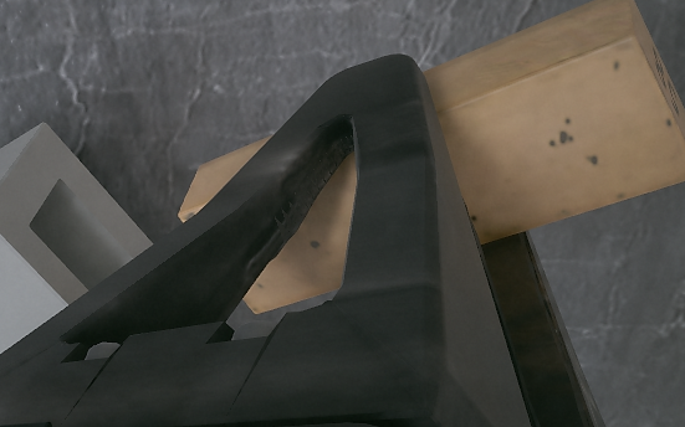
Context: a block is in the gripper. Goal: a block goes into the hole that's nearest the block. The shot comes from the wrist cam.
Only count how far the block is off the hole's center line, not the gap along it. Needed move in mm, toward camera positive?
3.5 mm

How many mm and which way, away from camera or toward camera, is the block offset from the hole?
3.5 mm away from the camera.

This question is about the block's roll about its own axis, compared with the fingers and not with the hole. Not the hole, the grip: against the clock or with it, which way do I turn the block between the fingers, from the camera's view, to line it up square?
against

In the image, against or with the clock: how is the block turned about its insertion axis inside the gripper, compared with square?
with the clock

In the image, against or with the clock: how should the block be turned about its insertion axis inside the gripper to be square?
against the clock

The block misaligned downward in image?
Yes

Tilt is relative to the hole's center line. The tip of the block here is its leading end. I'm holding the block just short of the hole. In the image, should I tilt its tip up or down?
Down

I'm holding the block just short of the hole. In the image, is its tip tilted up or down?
Up
